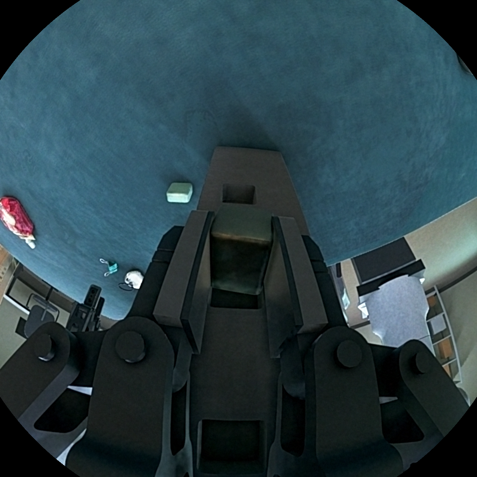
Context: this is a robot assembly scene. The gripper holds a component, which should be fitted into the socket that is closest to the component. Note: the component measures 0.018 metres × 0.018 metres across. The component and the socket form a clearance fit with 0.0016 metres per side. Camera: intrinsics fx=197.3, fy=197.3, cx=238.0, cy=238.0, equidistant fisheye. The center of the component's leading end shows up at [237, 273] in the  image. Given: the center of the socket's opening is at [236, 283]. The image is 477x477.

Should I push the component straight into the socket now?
Not yet. Swing the component's back end 11.1° to the near side, pivoting on its leading end. Turn it 8.3° counterclockwise, as seen from its back end. Then slide it straight in.
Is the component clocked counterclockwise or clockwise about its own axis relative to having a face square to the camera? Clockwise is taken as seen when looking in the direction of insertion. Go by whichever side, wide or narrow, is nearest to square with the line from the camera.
Clockwise
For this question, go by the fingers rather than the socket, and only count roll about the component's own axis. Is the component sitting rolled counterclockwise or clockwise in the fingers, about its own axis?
Clockwise
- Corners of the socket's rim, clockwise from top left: [212, 260], [261, 263], [264, 309], [207, 306]
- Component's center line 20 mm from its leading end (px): [243, 228]
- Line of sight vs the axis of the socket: 29.3°
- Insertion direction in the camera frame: [-0.08, 0.67, 0.74]
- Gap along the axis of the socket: 7.7 mm
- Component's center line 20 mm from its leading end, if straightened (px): [242, 236]
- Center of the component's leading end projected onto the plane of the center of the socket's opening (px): [236, 283]
